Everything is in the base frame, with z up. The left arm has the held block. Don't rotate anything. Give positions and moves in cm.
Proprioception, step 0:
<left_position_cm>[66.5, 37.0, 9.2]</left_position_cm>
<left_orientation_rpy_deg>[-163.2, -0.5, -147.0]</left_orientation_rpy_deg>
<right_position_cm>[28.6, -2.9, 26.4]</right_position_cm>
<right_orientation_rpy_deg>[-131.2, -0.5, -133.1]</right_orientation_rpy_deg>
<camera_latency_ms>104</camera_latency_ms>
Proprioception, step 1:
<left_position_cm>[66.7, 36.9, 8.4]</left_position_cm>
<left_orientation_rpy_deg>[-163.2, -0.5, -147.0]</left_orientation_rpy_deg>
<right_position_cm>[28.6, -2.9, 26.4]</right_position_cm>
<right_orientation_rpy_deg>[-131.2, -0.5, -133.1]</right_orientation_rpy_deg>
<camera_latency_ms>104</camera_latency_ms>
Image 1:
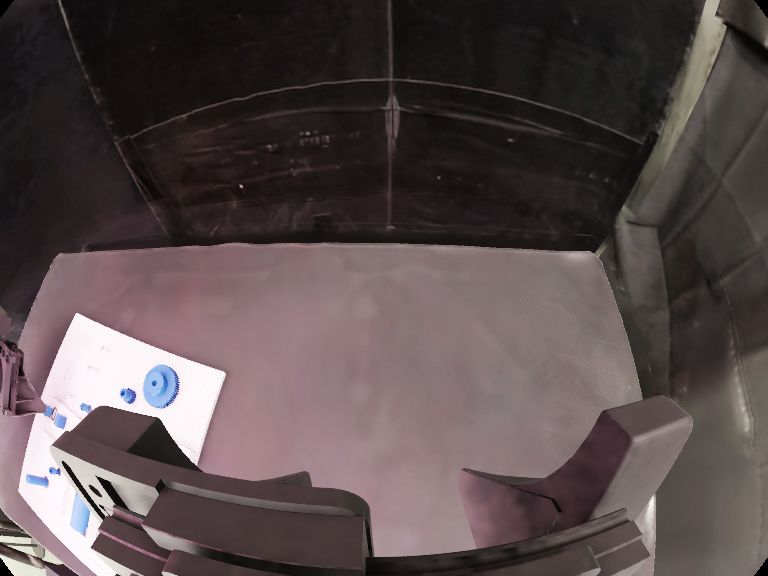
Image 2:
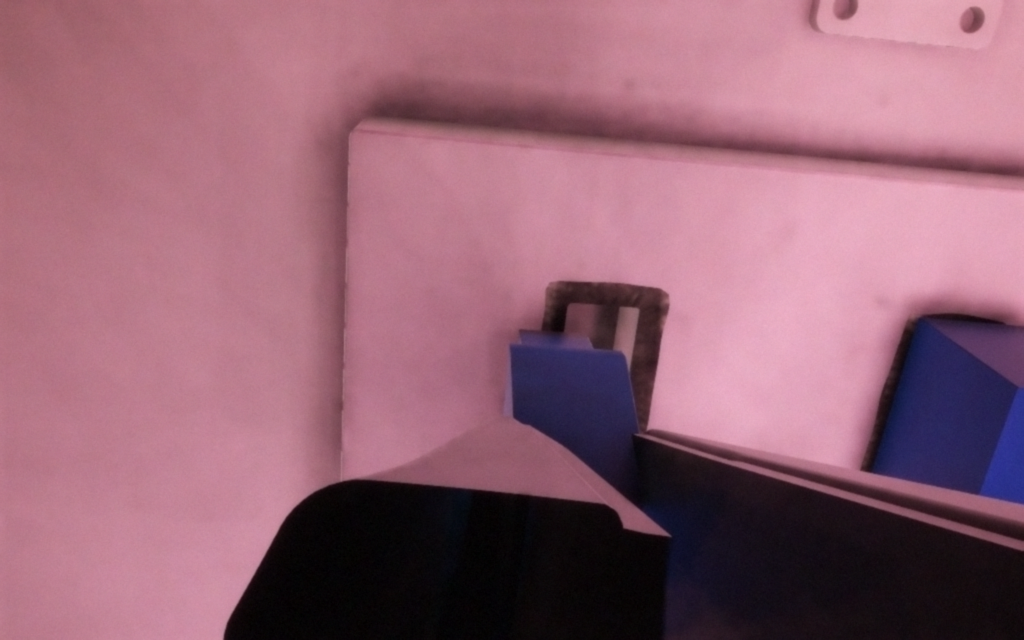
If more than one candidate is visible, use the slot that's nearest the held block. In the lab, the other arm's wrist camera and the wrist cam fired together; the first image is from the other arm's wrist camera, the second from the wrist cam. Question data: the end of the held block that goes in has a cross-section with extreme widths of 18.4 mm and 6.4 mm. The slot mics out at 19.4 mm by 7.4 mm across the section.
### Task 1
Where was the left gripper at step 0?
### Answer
[66.5, 37.0, 9.2]
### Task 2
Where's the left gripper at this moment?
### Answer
[66.7, 36.9, 8.4]
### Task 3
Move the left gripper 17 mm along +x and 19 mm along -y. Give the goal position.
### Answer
[68.4, 35.0, 8.4]
